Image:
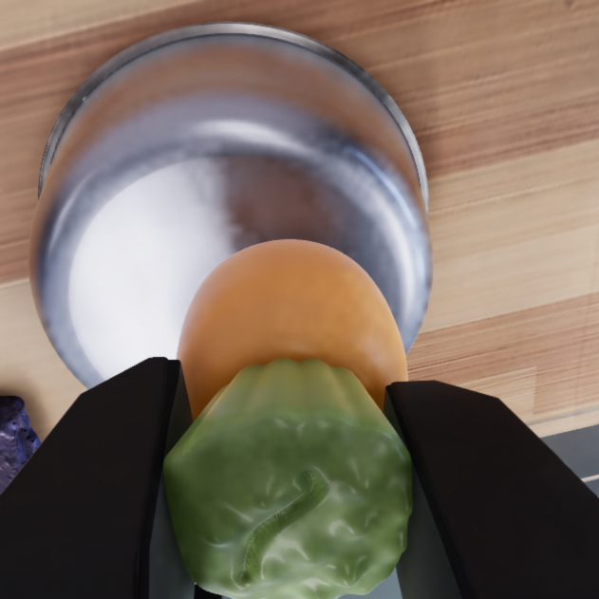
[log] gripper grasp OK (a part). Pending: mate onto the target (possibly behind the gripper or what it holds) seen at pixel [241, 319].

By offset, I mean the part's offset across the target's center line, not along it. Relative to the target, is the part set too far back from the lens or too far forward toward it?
Too far forward toward the lens, 11.2 mm.

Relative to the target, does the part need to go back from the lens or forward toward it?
Back from the lens, 11.2 mm.

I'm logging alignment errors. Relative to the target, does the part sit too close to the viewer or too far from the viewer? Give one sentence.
It sits too close to the viewer.

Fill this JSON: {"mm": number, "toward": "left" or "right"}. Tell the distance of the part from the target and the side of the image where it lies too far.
{"mm": 10.0, "toward": "right"}

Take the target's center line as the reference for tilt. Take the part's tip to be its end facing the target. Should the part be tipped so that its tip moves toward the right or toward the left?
Its tip should move toward the left.

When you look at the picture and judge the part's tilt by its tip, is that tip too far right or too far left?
The tip is too far right.

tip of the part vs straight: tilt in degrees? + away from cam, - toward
+4.0°

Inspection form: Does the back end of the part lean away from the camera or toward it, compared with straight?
The back end leans 4.0° toward the camera.
